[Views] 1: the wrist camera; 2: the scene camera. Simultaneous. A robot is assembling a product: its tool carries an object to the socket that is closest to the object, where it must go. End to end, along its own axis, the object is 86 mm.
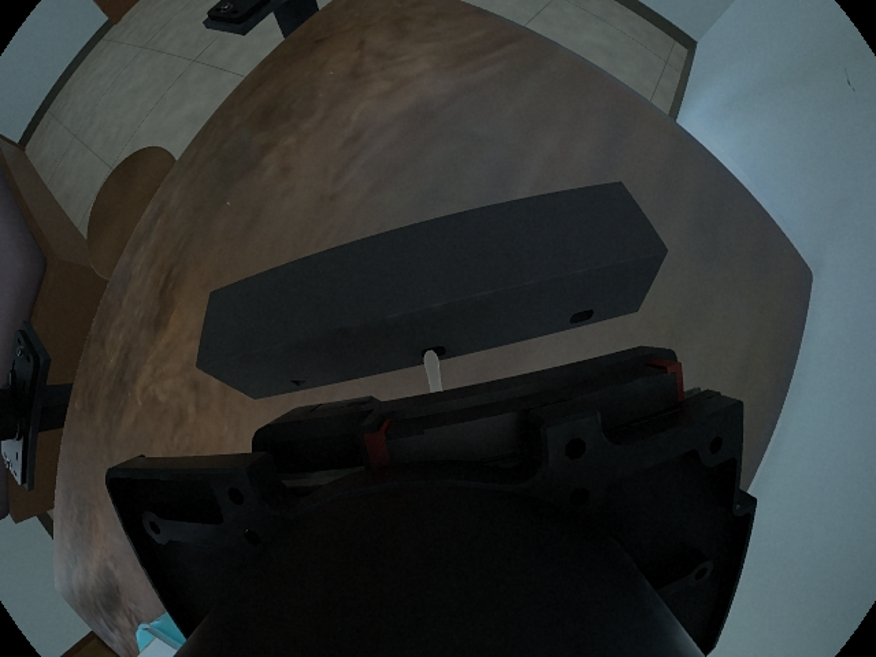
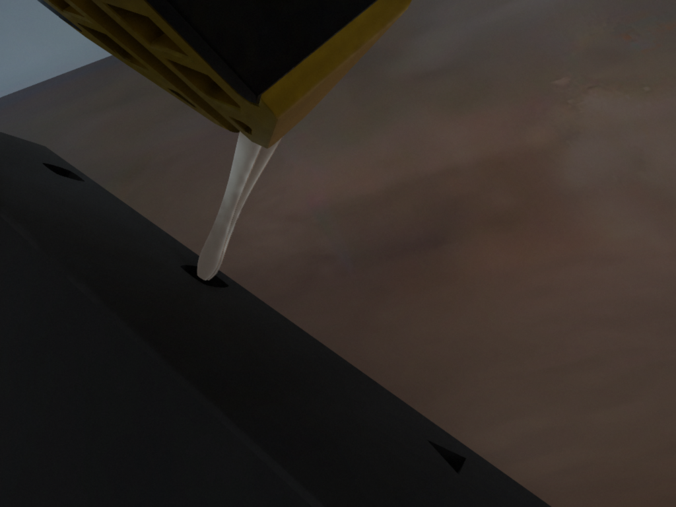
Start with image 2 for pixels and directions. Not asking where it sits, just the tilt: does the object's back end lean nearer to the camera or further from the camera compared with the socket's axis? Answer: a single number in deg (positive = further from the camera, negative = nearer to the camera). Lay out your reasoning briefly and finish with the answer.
If it were straight, the object would be seen about 73° from end-on
It's seen about 71° from end-on
Its back end leans 73 - 71 = 2° nearer to the camera, so its leading end points further from the camera
Answer: -2

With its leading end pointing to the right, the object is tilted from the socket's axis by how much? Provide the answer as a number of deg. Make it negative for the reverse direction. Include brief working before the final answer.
Leading end at (203, 277)
30 mm back along its center line: (249, 162)
If it were straight, that would be at (257, 166)
The difference has a component of 8.6 px to the left
At about 4.42 px/mm, that's 8.6 / 4.42 = 1.9 mm
Its back end leans asin(1.9 / 30) = 4° that way, so its leading end points to the right
Answer: 4

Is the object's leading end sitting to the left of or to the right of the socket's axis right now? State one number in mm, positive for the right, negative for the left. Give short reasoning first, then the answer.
Leading end at (203, 277), socket at (204, 276)
Gap along the axis ≈ 0.2 mm
Pushed straight in, it lands at (203, 278)
Its miss has a component of 0.5 px to the left
Scale that way ≈ 4.19 px/mm
Offset = 0.5 / 4.19 = 0.1 mm
Answer: -0.1
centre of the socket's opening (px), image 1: (433, 352)
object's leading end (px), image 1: (429, 351)
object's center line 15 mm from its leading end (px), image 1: (435, 382)
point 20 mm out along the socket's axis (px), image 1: (440, 394)
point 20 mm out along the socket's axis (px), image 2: (239, 204)
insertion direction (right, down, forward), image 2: [-0.46, 0.88, 0.11]
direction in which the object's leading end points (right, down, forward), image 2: [-0.41, 0.90, 0.16]
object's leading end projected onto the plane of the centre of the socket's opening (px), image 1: (429, 351)
